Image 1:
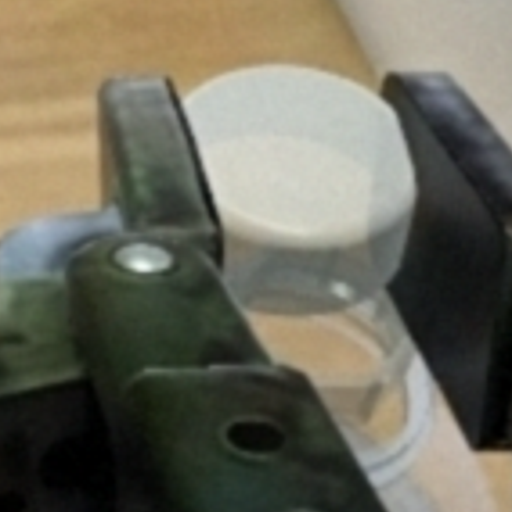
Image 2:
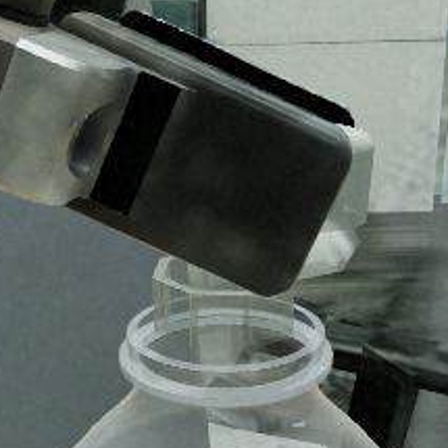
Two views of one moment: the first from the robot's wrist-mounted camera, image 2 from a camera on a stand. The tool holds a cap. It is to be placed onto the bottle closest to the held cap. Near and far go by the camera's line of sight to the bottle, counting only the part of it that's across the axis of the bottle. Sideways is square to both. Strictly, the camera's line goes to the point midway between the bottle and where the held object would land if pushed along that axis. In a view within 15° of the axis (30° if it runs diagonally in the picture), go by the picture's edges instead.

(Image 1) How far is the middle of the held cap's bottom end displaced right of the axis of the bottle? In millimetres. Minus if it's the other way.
-7.3
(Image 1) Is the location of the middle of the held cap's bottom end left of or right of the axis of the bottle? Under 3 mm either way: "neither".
Left
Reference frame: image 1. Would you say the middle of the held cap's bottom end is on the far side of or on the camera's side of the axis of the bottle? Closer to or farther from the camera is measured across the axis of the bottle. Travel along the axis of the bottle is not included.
Far side
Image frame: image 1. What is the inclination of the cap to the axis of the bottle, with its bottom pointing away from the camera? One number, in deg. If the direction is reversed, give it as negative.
-1.0
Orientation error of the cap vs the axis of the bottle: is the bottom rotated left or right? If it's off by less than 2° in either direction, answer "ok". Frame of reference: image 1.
Right
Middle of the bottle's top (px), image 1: [324, 308]
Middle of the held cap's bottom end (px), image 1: [279, 221]
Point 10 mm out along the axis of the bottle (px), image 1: [348, 249]
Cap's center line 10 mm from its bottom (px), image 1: [290, 152]
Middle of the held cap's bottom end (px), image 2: [273, 211]
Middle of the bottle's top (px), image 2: [224, 269]
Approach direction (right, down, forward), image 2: [0.03, 0.92, 0.39]
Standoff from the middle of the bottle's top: 6.8 mm
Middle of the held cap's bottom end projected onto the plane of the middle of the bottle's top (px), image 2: [272, 258]
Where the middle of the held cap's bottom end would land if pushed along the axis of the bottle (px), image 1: [265, 261]
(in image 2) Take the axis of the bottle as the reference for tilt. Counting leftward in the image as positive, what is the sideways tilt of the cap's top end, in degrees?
-4.0°
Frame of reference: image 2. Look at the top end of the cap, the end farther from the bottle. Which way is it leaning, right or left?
Right
